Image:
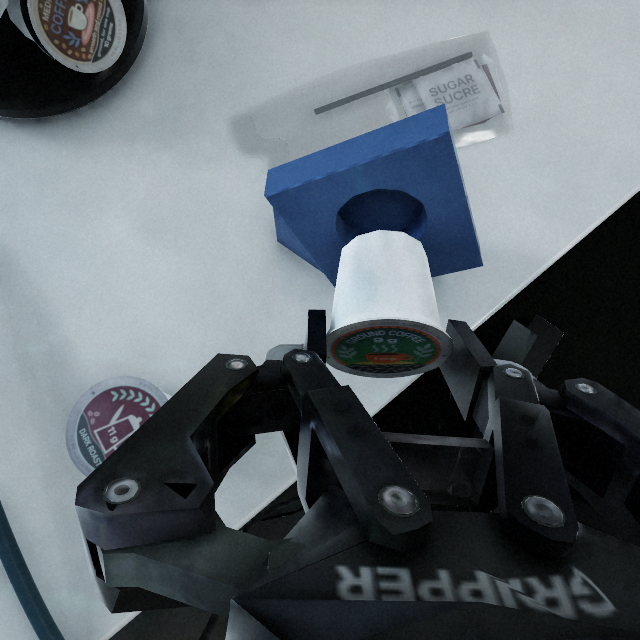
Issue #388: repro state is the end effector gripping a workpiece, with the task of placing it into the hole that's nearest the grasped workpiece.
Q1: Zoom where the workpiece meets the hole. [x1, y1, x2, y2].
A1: [260, 130, 500, 370]
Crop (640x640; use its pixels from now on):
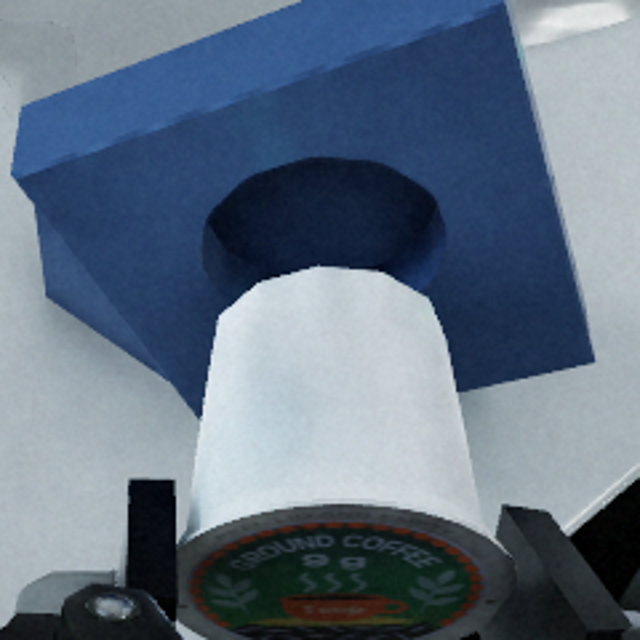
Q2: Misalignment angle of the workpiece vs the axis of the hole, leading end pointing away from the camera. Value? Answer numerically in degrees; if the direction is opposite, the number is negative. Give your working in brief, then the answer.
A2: If it were straight, the workpiece would be seen about 52° from end-on
It's seen about 52° from end-on
Its tail end leans 52 - 52 = 0°
So: 0
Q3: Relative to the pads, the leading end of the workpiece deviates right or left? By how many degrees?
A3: 0°
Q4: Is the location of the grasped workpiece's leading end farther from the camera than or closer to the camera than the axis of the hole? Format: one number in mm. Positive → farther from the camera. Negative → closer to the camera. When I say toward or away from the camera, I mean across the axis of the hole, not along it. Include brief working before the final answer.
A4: Leading end at (326, 340), hole at (321, 250)
Gap along the axis ≈ 12.7 mm
Pushed straight in, it lands at (324, 281)
Its miss has a component of 30.7 px farther from the camera
Scale that way ≈ 4.13 px/mm
Offset = 30.7 / 4.13 = 7.4 mm
So: 7.4
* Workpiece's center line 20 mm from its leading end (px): (329, 443)
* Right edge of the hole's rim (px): (447, 242)
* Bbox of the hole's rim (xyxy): [200, 157, 448, 328]
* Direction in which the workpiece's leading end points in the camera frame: [0.05, -0.86, 0.50]
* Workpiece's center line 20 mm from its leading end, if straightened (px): (329, 443)
